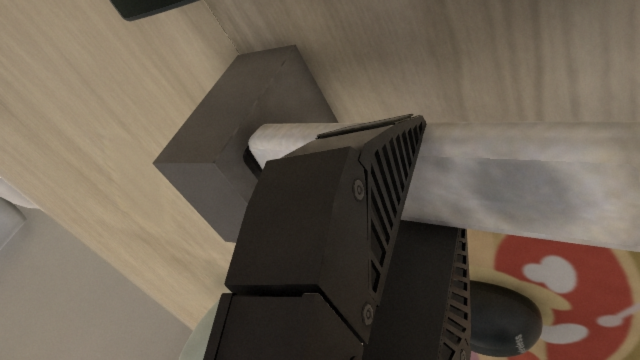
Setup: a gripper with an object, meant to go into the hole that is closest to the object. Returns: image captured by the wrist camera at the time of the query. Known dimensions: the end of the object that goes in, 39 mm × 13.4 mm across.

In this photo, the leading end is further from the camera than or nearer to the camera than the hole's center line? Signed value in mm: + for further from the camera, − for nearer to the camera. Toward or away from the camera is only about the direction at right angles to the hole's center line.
-4.8
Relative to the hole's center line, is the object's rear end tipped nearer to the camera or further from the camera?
Nearer
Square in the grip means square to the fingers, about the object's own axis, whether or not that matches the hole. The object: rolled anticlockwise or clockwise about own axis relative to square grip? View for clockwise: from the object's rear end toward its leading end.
Clockwise
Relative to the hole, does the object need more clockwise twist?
No.
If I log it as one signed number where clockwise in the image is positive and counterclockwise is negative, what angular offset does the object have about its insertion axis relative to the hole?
5.3°
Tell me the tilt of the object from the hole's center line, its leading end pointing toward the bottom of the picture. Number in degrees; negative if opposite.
-2.9
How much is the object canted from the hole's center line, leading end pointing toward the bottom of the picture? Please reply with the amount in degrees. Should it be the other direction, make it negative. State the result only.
-2.9
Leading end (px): (270, 163)
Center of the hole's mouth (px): (272, 175)
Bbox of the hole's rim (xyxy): [240, 131, 300, 217]
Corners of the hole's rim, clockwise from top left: (257, 131), (300, 192), (286, 217), (240, 157)
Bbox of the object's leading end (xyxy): [246, 129, 291, 195]
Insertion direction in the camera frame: [-0.81, -0.02, 0.58]
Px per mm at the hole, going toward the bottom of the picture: 2.2
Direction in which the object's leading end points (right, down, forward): [-0.74, -0.07, 0.66]
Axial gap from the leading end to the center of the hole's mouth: 2.8 mm
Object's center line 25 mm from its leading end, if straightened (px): (315, 163)
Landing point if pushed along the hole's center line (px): (265, 163)
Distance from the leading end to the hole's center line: 7.2 mm
